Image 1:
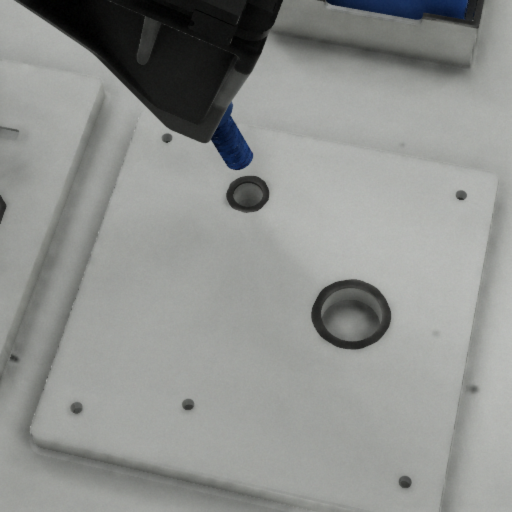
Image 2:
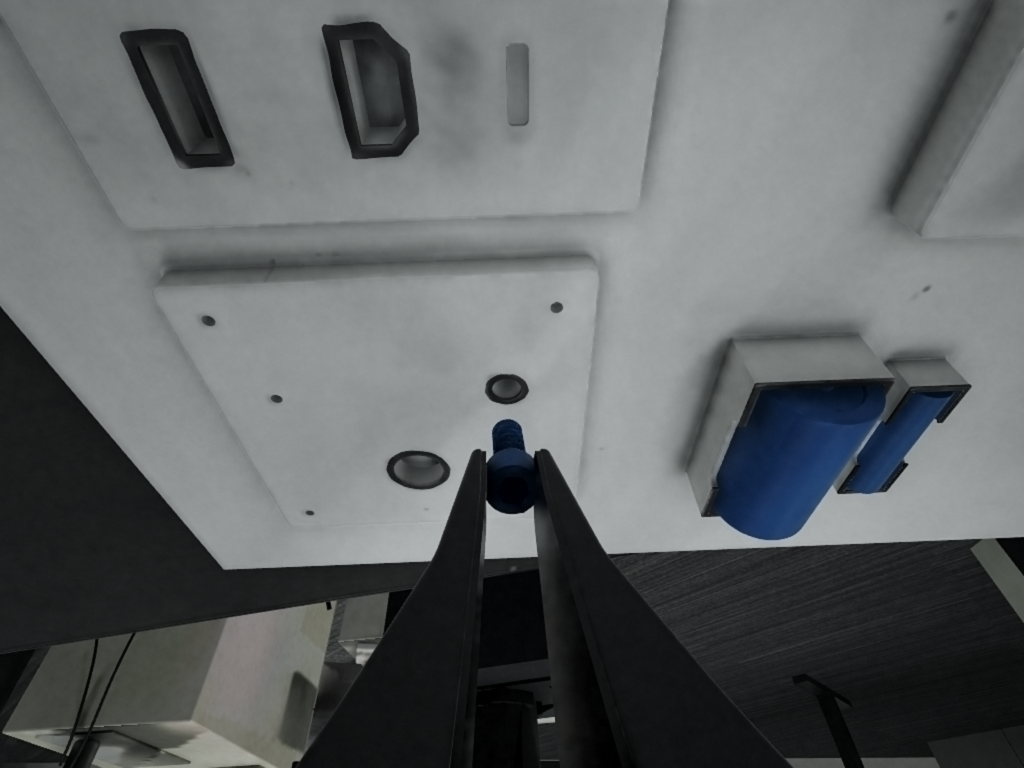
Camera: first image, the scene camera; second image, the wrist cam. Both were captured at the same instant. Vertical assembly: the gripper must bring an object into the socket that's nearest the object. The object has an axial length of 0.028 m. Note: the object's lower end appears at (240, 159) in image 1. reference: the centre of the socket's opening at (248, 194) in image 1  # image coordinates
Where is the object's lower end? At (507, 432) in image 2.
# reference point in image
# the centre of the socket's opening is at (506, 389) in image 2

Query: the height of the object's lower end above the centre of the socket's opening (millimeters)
18.2 mm

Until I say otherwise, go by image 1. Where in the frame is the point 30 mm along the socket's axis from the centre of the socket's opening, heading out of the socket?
(245, 136)

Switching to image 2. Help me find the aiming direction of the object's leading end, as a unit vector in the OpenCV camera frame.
[-0.03, -0.35, 0.94]

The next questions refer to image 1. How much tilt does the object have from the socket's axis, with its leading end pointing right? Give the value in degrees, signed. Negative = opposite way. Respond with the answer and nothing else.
22

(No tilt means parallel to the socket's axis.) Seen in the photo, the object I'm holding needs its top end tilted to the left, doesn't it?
No

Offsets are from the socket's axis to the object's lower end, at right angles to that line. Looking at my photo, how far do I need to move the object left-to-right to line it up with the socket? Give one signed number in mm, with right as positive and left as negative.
+1.8 mm

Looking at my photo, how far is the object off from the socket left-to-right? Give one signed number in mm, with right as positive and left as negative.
-1.8 mm

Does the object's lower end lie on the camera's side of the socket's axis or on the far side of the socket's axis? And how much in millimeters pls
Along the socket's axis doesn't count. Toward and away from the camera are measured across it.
Far side, 0.3 mm

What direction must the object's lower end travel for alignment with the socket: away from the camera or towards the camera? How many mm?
Towards, 0.3 mm

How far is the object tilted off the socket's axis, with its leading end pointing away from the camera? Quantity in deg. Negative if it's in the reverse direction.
-8

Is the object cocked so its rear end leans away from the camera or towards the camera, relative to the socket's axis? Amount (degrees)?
Away, 8°

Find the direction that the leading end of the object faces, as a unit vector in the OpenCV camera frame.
[0.39, 0.54, 0.75]

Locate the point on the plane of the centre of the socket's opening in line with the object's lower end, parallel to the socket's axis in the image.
(242, 193)

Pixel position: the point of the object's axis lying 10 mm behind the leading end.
(225, 138)

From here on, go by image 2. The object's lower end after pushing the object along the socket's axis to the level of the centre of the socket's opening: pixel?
(505, 385)

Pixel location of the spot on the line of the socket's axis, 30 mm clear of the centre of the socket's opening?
(509, 471)

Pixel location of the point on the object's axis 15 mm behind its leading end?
(508, 459)
